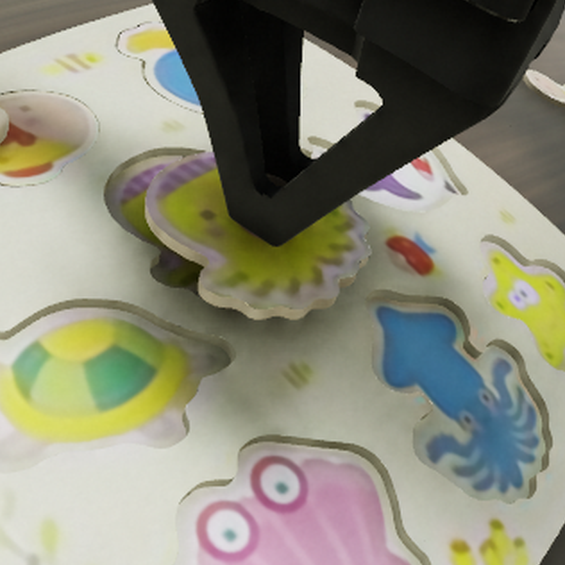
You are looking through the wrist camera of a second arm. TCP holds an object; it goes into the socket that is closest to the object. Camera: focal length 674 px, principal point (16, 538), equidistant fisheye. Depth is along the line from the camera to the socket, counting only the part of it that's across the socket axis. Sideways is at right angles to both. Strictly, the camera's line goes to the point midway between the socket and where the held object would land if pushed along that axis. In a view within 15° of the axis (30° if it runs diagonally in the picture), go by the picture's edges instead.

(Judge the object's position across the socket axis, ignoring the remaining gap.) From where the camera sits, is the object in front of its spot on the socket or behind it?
in front
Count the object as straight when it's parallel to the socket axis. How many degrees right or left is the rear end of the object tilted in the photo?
4° left.
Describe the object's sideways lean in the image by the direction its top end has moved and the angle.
Left, 4°
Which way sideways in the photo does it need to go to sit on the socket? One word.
left
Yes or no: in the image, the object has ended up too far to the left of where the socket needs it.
No
